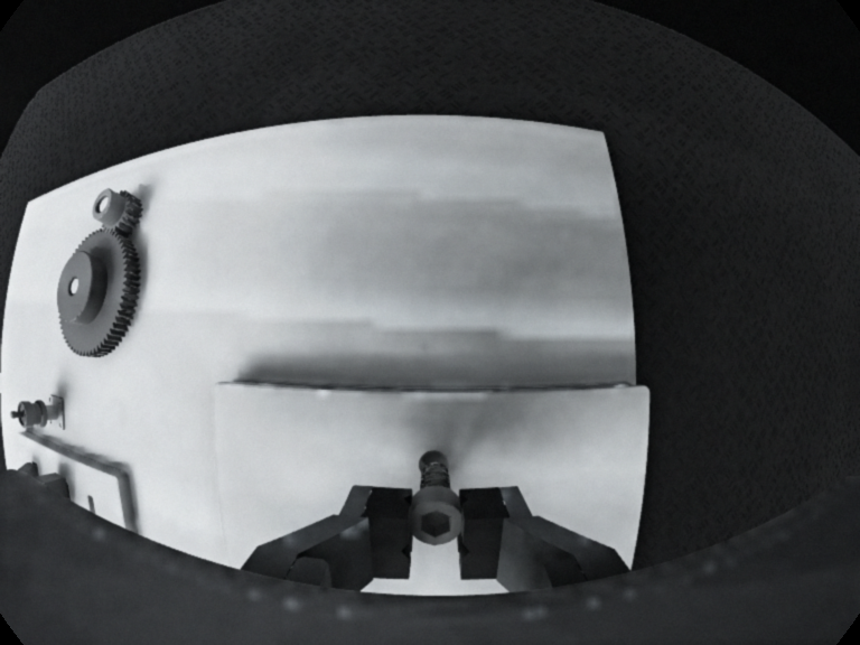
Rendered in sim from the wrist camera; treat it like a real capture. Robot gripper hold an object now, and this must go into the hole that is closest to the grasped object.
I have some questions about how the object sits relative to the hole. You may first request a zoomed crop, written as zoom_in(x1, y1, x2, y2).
zoom_in(360, 420, 480, 540)
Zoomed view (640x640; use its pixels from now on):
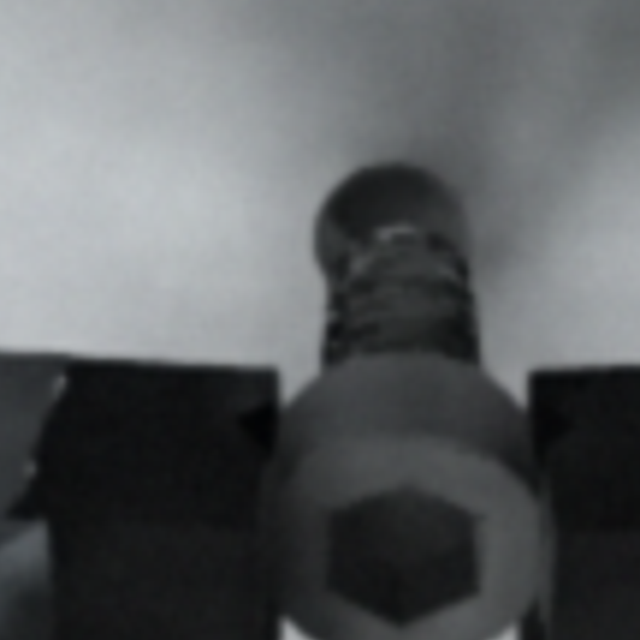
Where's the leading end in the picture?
(400, 288)
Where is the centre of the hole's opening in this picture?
(393, 239)
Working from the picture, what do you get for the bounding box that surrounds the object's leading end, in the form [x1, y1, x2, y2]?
[326, 221, 474, 352]
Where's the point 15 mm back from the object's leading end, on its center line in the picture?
(402, 413)
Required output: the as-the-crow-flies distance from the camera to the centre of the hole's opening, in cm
11.2 cm
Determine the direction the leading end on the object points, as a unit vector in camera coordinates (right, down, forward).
[0.01, -0.02, 1.00]
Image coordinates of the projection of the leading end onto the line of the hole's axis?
(394, 250)
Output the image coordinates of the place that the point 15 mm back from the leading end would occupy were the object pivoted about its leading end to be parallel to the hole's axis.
(406, 372)
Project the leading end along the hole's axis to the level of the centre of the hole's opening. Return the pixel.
(399, 276)
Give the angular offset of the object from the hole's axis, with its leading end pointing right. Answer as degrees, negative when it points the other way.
1
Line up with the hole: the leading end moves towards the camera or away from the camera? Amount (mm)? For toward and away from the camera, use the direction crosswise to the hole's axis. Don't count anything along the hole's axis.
2.3 mm towards
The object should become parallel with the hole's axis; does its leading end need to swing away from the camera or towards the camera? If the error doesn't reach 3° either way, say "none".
Away
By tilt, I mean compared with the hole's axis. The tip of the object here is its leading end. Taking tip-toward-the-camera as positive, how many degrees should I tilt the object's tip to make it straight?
-9 degrees
